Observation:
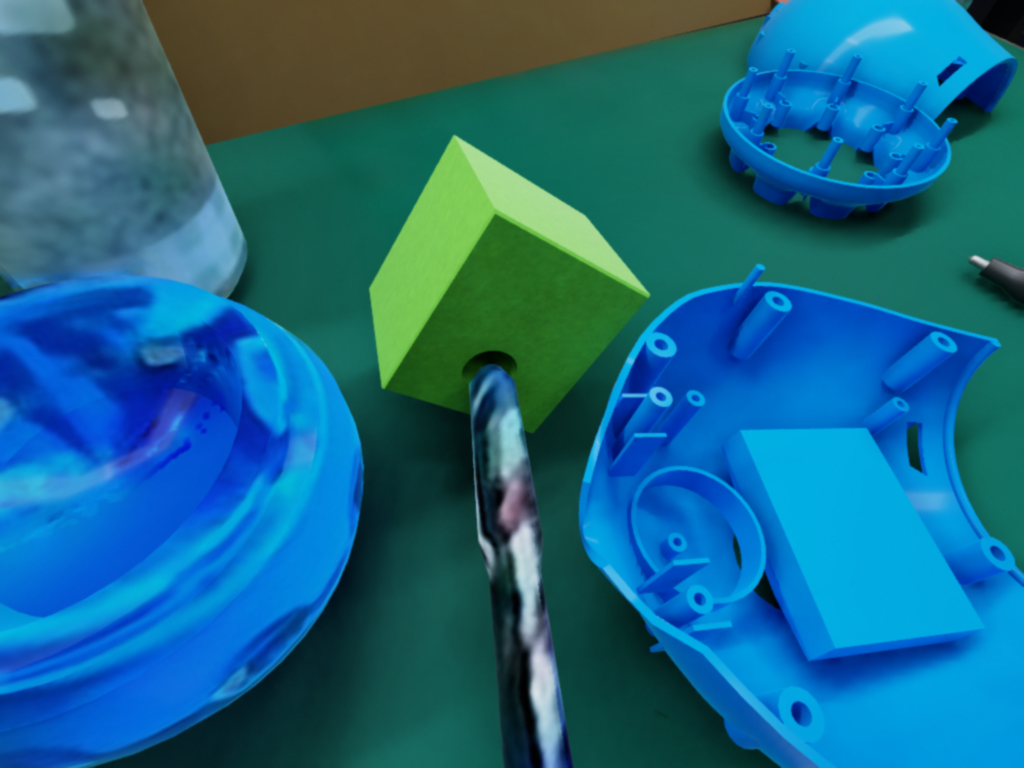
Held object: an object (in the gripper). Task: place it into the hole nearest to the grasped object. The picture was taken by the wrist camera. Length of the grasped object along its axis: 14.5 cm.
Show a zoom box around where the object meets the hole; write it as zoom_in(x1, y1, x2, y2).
zoom_in(370, 290, 620, 540)
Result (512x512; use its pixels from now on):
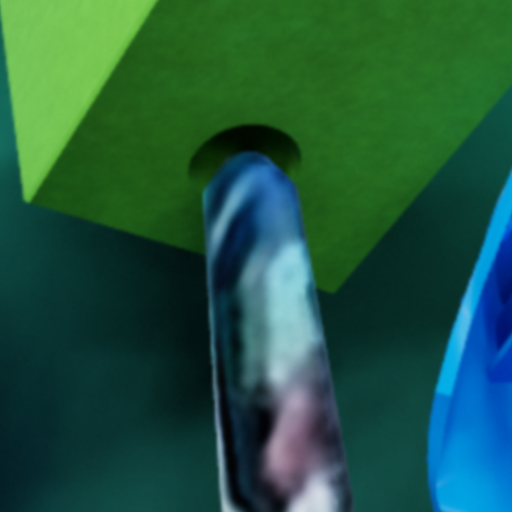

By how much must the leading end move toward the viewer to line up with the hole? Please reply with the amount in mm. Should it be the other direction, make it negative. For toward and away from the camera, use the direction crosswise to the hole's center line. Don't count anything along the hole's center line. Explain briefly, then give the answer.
Leading end at [247, 164], hole at [245, 166]
Gap along the axis ≈ 1.9 mm
Pushed straight in, it lands at [243, 155]
Its miss has a component of 10.7 px toward the viewer
Scale that way ≈ 5.61 px/mm
Offset = 10.7 / 5.61 = 1.9 mm
=> -1.9

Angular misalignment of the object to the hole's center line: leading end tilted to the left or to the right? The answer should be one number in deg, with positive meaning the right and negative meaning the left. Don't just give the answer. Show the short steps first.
Leading end at [247, 164]
30 mm back along its center line: [268, 345]
If it were straight, that would be at [308, 334]
The difference has a component of 40.7 px to the left
At about 8.97 px/mm, that's 40.7 / 8.97 = 4.5 mm
Its rear end leans asin(4.5 / 30) = 9° that way, so its leading end points to the right
=> 9
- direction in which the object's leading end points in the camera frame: [-0.11, -0.69, 0.71]
